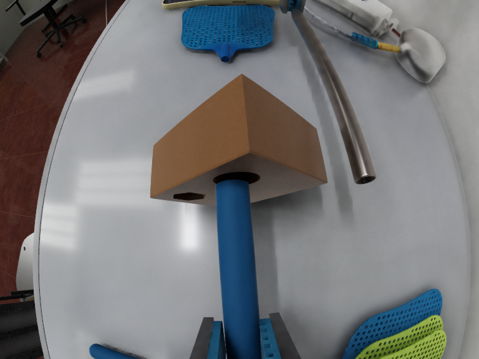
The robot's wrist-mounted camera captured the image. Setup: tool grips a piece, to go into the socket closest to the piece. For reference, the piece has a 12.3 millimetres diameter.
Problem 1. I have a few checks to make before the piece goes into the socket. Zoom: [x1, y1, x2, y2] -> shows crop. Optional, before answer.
[190, 150, 350, 310]
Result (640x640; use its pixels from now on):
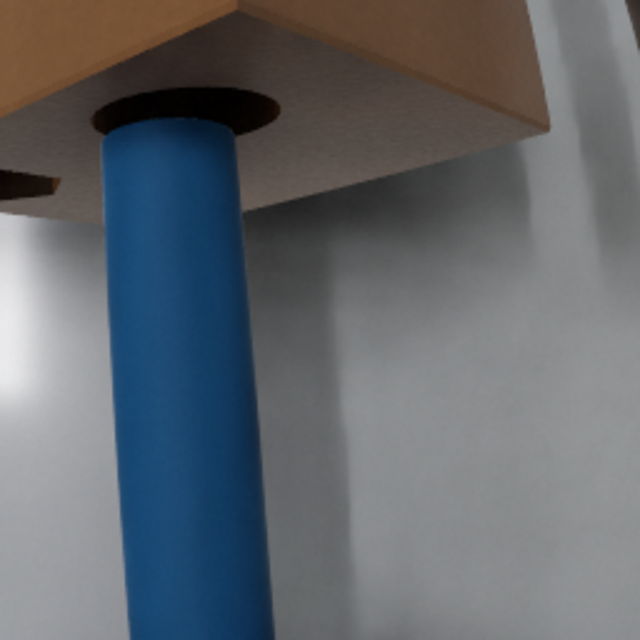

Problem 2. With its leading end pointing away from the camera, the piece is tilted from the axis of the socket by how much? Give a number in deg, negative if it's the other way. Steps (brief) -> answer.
Leading end at [167, 138]
30 mm back along its center line: [190, 474]
If it were straight, that would be at [189, 473]
The difference has a component of 1.6 px toward the camera
At about 1.28 px/mm, that's 1.6 / 1.28 = 1.2 mm
Its back end leans asin(1.2 / 30) = 2° that way, so its leading end points away from the camera
Final answer: 2

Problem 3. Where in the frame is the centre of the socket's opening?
[186, 118]

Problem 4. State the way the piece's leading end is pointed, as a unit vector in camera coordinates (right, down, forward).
[-0.07, -0.94, 0.33]

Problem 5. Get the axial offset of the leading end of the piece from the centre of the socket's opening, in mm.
1.1 mm

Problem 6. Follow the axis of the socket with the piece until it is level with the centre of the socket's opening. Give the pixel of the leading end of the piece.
[167, 127]
